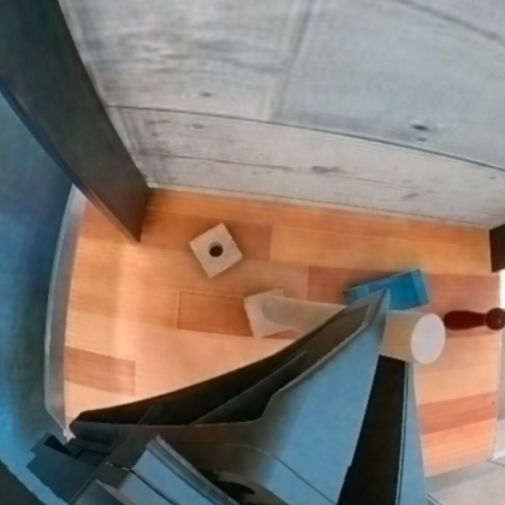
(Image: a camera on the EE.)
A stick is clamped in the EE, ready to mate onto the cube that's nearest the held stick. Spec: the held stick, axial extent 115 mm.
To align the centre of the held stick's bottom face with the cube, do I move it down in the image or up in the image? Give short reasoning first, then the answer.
Leading end at (274, 309), cube at (267, 313)
Gap along the axis ≈ 37.5 mm
Pushed straight on, it lands at (268, 309)
Its miss has a component of 3.7 px up in the image
Scale that way ≈ 1.45 px/mm
Offset = 3.7 / 1.45 = 2.6 mm
=> Down
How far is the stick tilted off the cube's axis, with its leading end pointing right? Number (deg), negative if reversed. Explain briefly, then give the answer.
Leading end at (274, 309)
50 mm back along its center line: (318, 317)
If it were straight, that would be at (286, 309)
The difference has a component of 32.8 px right
At about 2.26 px/mm, that's 32.8 / 2.26 = 14.5 mm
Its rear end leans asin(14.5 / 50) = 17° that way, so its leading end points left
=> -17
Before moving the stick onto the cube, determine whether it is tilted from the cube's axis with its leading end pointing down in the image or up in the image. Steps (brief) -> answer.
Leading end at (274, 309)
50 mm back along its center line: (318, 317)
If it were straight, that would be at (286, 309)
The difference has a component of 7.8 px down in the image
At about 2.27 px/mm, that's 7.8 / 2.27 = 3.4 mm
Its rear end leans asin(3.4 / 50) = 4° that way, so its leading end points up in the image
=> Up
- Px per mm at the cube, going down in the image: 1.5
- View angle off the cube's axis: 5 degrees
